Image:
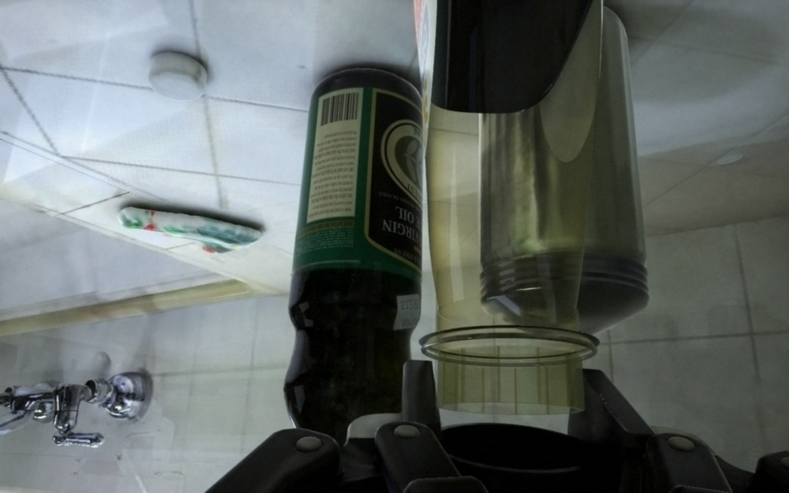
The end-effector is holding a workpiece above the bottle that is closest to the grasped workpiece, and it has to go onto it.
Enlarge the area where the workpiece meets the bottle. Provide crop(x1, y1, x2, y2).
crop(360, 223, 630, 493)
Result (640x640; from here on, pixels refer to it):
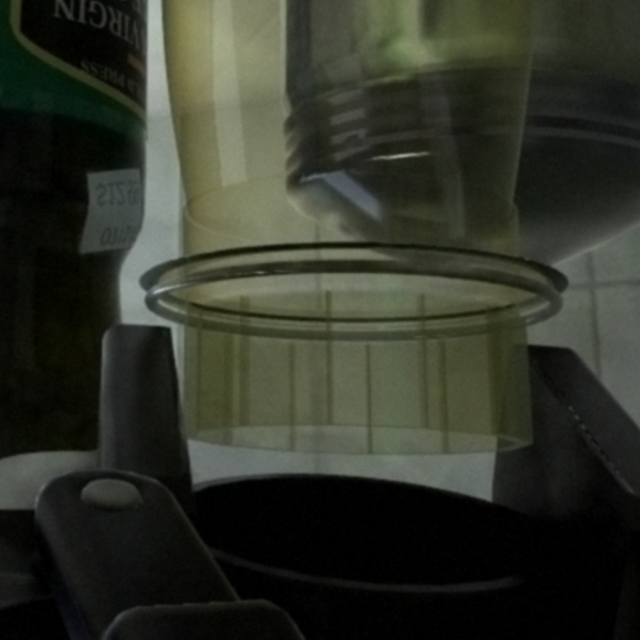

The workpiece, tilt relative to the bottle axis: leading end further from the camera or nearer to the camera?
Nearer

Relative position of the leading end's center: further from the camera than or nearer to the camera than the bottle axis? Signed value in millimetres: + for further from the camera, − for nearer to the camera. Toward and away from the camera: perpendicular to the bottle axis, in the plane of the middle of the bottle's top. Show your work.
Leading end at (356, 523), bottle at (351, 441)
Gap along the axis ≈ 7.9 mm
Pushed straight on, it lands at (354, 441)
Its miss has a component of 0.3 px nearer to the camera
Scale that way ≈ 0.88 px/mm
Offset = 0.3 / 0.88 = 0.3 mm
Answer: -0.3

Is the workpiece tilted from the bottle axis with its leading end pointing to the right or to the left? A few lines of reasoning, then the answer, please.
Leading end at (356, 523)
10 mm back along its center line: (352, 625)
If it were straight, that would be at (359, 631)
The difference has a component of 7.3 px to the left
At about 10.41 px/mm, that's 7.3 / 10.41 = 0.7 mm
Its back end leans asin(0.7 / 10) = 4° that way, so its leading end points to the right
Answer: Right

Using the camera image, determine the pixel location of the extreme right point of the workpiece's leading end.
(570, 545)

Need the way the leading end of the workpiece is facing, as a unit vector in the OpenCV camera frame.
[0.05, -1.00, 0.03]

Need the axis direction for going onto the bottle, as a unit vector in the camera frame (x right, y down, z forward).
[0.04, -0.94, 0.33]
